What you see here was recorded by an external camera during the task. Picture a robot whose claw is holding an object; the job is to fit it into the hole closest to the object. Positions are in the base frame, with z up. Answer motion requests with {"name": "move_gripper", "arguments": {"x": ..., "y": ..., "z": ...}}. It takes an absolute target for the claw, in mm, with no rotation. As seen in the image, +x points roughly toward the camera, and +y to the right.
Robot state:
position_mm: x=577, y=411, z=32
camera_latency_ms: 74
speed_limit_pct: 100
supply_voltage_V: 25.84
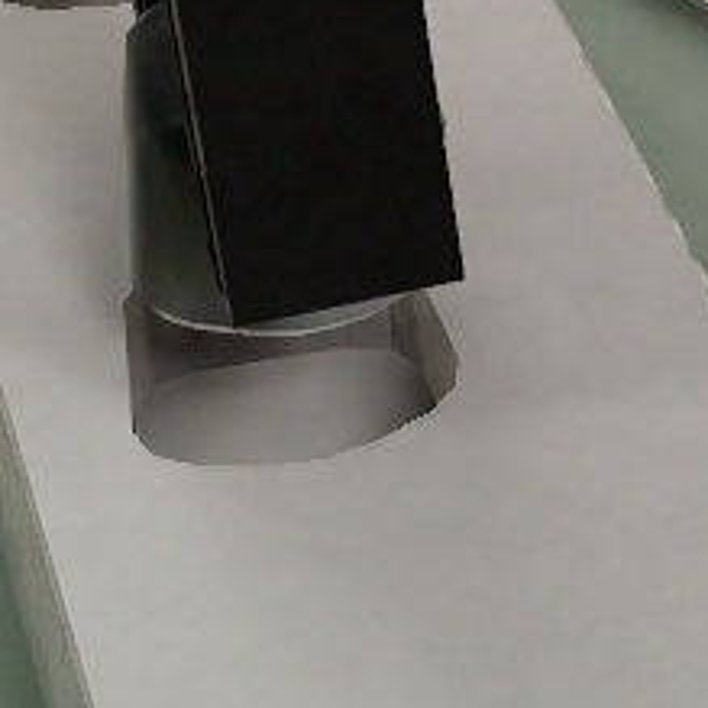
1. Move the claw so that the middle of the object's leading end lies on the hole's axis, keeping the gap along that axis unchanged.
{"name": "move_gripper", "arguments": {"x": 583, "y": 412, "z": 32}}
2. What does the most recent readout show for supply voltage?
25.84 V
